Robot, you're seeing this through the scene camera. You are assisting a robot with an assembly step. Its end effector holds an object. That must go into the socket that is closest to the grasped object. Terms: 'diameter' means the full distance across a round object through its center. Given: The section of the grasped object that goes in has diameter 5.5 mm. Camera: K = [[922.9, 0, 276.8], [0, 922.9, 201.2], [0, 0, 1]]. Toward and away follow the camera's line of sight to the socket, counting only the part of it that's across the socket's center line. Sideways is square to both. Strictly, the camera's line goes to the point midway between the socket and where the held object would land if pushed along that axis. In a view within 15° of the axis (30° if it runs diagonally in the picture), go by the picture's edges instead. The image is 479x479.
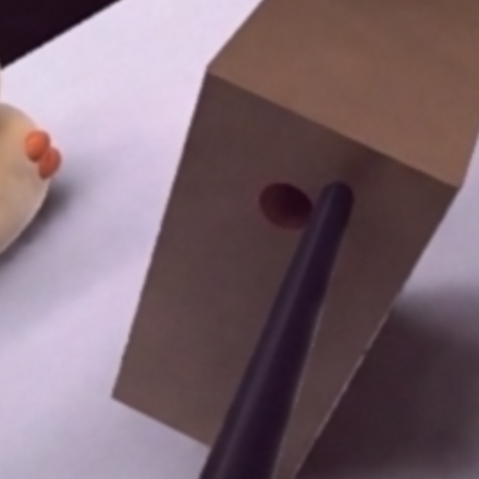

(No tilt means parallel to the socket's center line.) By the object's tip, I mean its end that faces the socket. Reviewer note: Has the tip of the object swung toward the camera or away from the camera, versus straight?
The tip has swung 3° away from the camera.

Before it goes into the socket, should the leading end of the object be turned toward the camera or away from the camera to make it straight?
toward

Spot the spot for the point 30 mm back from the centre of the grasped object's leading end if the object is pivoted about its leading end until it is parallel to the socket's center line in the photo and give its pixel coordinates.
(253, 363)

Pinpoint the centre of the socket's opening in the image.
(285, 206)

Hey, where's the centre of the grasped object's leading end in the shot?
(340, 189)

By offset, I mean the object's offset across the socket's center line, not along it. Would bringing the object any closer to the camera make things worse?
Yes

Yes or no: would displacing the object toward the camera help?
No

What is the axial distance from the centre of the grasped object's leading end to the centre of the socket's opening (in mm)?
0.8 mm

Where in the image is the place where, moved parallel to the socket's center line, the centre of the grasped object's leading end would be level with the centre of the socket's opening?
(341, 185)

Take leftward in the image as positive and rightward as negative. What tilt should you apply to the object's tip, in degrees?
-4°

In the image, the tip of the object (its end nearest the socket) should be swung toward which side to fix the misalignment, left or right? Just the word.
right
